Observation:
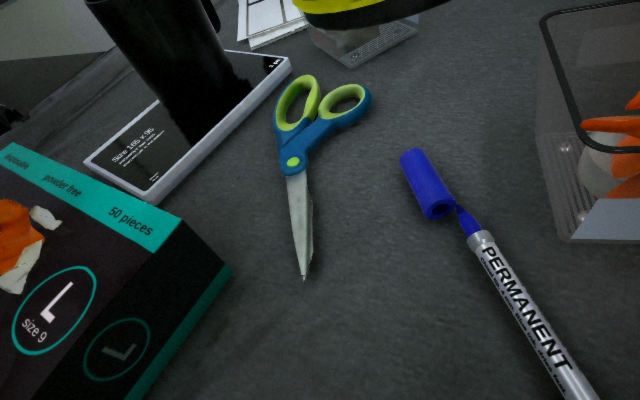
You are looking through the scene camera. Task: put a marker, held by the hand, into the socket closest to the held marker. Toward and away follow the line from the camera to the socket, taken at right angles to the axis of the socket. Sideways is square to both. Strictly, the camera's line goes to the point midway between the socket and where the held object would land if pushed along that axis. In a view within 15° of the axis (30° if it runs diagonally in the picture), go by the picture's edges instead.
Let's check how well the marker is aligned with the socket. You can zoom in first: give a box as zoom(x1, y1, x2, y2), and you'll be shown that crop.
zoom(410, 150, 510, 250)
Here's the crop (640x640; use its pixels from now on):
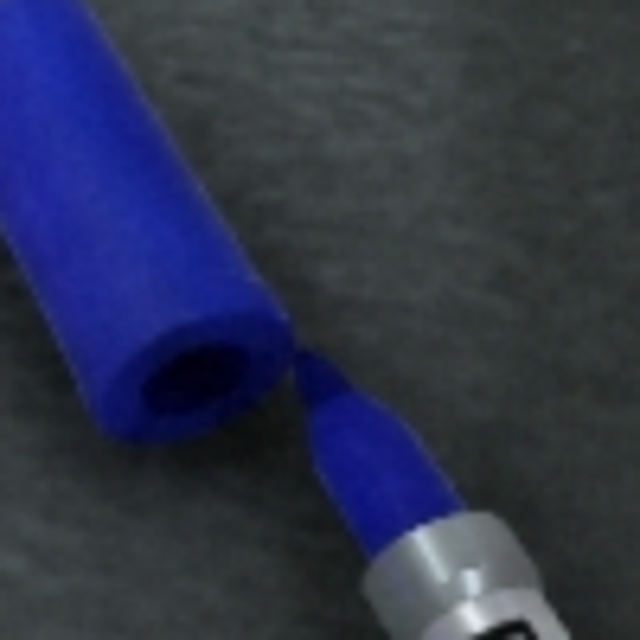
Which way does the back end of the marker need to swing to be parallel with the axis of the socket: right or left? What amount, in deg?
left, 2°
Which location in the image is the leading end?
(300, 353)
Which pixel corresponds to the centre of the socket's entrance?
(195, 380)
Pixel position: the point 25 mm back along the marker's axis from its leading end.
(445, 579)
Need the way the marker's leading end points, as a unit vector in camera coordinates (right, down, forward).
[-0.21, -0.72, 0.66]
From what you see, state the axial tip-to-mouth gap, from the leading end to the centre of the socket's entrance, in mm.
2.5 mm
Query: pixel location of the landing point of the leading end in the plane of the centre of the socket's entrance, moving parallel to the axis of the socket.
(287, 332)
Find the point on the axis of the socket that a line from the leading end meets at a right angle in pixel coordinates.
(207, 402)
